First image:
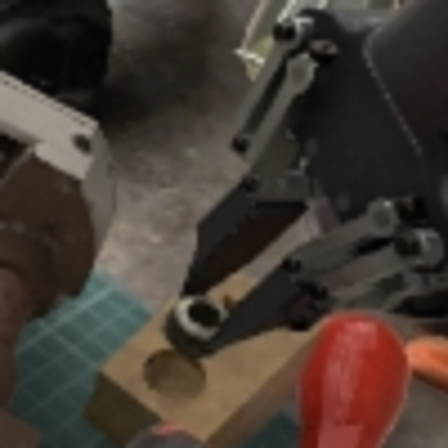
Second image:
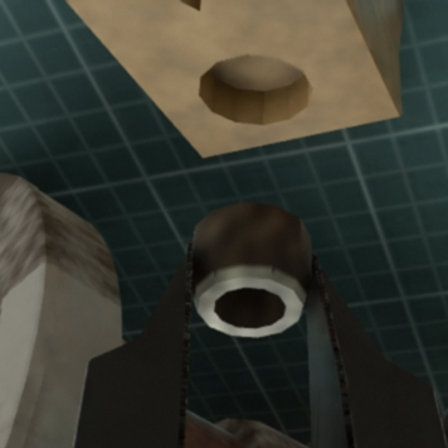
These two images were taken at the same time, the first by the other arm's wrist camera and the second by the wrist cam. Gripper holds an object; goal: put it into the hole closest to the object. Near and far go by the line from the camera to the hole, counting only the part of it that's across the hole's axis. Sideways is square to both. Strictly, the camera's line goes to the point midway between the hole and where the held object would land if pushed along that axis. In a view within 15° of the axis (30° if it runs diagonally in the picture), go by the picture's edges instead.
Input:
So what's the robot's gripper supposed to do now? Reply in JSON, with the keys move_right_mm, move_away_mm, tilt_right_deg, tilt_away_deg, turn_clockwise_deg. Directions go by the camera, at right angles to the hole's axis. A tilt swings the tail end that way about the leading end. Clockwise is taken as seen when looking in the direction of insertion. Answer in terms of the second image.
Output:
{"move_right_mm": -0.1, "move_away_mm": 2.9, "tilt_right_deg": 0, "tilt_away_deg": 12, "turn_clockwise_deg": 0}
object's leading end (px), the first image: (192, 333)
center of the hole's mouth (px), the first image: (174, 374)
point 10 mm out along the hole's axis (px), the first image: (177, 362)
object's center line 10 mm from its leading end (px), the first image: (201, 319)
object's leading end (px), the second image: (251, 241)
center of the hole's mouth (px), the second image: (255, 91)
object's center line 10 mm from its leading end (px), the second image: (250, 292)
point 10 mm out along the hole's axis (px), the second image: (253, 139)
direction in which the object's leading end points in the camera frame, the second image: [-0.01, -0.80, 0.60]
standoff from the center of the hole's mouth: 31 mm
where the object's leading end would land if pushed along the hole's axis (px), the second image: (256, 81)
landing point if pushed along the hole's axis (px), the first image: (183, 371)
